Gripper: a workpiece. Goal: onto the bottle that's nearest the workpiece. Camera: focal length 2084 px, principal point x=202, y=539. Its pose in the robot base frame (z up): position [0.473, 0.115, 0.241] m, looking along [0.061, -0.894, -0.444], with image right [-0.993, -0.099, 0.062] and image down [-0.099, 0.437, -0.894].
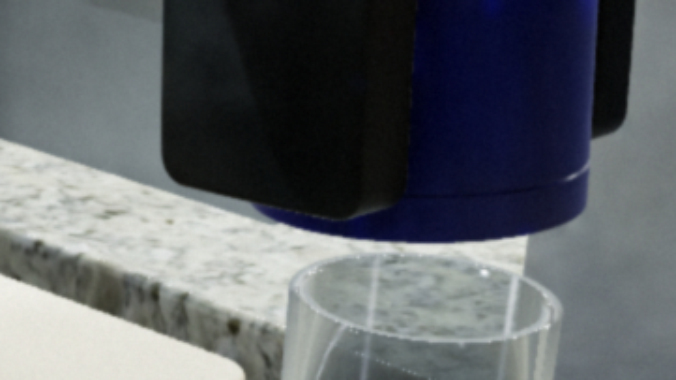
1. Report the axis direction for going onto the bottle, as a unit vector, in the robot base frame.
[0.00, 0.00, -1.00]
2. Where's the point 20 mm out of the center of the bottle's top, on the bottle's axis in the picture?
x=450, y=81
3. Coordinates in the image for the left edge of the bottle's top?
x=288, y=282
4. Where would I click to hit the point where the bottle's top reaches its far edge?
x=429, y=253
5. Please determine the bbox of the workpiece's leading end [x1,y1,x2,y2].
[247, 160, 586, 244]
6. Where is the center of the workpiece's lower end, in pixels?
x=415, y=199
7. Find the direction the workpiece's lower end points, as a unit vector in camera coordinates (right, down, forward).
[0.00, 0.92, 0.40]
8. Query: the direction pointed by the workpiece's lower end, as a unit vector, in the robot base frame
[-0.07, 0.04, -1.00]
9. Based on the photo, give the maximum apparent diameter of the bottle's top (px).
275 px
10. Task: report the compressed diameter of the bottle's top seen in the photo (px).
91 px
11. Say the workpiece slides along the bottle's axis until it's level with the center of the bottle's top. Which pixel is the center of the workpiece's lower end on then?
x=405, y=292
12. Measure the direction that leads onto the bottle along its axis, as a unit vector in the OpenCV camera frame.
[-0.06, 0.89, 0.44]
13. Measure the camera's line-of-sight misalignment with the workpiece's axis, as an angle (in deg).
75.8°
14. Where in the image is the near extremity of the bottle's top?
x=420, y=344
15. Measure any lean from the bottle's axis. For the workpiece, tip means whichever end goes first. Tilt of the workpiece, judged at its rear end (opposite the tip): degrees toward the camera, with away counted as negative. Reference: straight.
-2.4°
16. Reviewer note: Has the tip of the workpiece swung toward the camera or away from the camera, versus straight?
The tip has swung 2.4° toward the camera.
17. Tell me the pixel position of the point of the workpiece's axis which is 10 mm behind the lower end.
x=420, y=88
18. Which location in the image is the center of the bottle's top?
x=425, y=296
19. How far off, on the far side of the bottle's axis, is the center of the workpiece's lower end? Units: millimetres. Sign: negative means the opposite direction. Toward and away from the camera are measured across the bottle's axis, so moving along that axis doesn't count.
0.7
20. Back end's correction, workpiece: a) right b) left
a
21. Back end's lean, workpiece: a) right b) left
b
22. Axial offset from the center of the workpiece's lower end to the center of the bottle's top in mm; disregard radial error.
8.9 mm
